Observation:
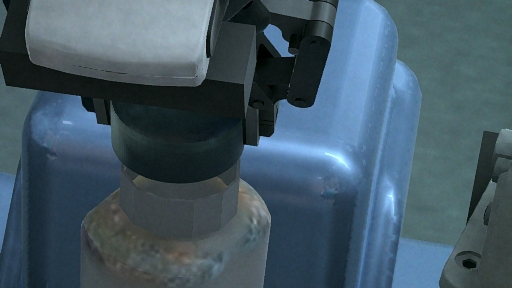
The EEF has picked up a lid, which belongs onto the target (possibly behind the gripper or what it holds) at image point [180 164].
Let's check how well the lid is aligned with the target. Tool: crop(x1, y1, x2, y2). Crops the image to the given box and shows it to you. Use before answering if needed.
crop(70, 78, 280, 288)
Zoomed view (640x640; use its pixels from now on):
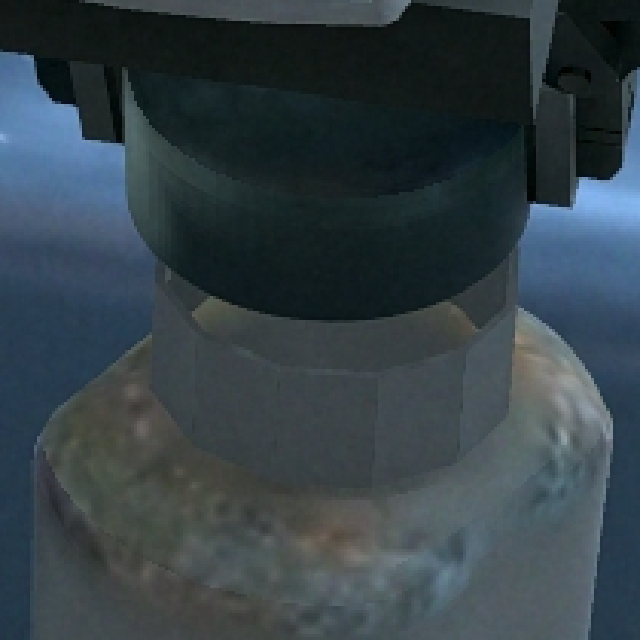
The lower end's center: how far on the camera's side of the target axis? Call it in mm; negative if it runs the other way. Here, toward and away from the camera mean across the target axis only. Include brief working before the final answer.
Lower end at [328, 187], target at [337, 264]
Gap along the axis ≈ 6.4 mm
Pushed straight on, it lands at [326, 221]
Its miss has a component of 41.8 px away from the camera
Scale that way ≈ 4.0 px/mm
Offset = 41.8 / 4.0 = 10.4 mm
So: -10.4
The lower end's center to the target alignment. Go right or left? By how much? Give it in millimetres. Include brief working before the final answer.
Lower end at [328, 187], target at [337, 264]
Gap along the axis ≈ 6.4 mm
Pushed straight on, it lands at [326, 221]
Its miss has a component of 13.5 px left
Scale that way ≈ 6.71 px/mm
Offset = 13.5 / 6.71 = 2.0 mm
So: 2.0 mm right
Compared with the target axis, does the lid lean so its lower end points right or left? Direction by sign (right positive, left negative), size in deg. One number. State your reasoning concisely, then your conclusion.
Lower end at [328, 187]
10 mm back along its center line: [330, 135]
If it were straight, that would be at [331, 132]
The difference has a component of 1.3 px left
At about 6.76 px/mm, that's 1.3 / 6.76 = 0.2 mm
Its tail end leans asin(0.2 / 10) = 1° that way, so its lower end points right
So: 1
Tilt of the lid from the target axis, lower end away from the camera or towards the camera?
Away
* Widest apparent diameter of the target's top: 365 px
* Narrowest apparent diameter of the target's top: 219 px
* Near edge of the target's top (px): [331, 377]
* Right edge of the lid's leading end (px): [533, 196]
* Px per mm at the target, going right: 6.7
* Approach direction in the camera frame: [-0.07, 0.81, 0.59]
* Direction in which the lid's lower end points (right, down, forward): [-0.05, 0.76, 0.65]
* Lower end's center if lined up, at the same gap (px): [339, 229]
